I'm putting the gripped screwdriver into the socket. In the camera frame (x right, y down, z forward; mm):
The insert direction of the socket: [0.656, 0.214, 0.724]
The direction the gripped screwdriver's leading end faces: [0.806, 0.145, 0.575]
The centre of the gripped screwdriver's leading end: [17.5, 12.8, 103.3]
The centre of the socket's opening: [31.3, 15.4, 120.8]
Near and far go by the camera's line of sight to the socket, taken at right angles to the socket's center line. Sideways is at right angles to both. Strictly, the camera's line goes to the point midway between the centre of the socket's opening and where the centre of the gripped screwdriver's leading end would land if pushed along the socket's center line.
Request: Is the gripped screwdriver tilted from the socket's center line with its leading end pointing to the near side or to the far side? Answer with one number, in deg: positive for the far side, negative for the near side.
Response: -12
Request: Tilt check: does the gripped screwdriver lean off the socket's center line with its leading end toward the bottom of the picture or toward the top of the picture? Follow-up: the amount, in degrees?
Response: 5 degrees up
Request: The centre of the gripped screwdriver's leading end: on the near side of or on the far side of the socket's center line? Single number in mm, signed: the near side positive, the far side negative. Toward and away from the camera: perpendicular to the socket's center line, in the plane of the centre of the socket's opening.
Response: 1.8
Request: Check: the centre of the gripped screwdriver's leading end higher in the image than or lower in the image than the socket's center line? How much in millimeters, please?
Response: 2.0 mm lower
